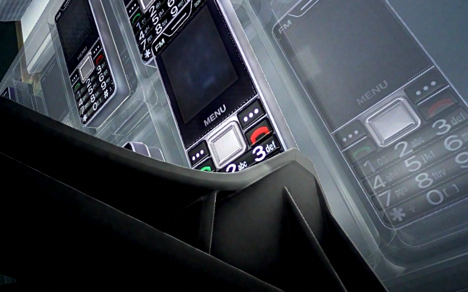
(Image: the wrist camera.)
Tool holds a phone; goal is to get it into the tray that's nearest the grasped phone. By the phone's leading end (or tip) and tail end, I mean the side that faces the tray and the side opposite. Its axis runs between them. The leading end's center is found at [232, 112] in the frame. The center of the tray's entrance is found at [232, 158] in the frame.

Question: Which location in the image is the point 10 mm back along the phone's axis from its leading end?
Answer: [218, 109]
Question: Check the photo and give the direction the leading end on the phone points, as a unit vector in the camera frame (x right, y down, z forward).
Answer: [0.65, 0.05, 0.76]
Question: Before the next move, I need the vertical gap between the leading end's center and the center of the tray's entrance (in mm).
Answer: 1.8
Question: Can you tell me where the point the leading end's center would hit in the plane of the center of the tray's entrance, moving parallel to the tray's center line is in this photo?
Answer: [234, 112]
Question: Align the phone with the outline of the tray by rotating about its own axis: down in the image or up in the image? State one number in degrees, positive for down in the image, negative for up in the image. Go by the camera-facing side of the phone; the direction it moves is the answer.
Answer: -1
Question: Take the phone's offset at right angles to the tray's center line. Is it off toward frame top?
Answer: Yes
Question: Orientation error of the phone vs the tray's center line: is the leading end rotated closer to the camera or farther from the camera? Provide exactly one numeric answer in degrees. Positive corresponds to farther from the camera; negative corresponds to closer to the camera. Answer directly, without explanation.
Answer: -2
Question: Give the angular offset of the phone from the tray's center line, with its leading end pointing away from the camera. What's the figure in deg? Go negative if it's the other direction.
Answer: -2
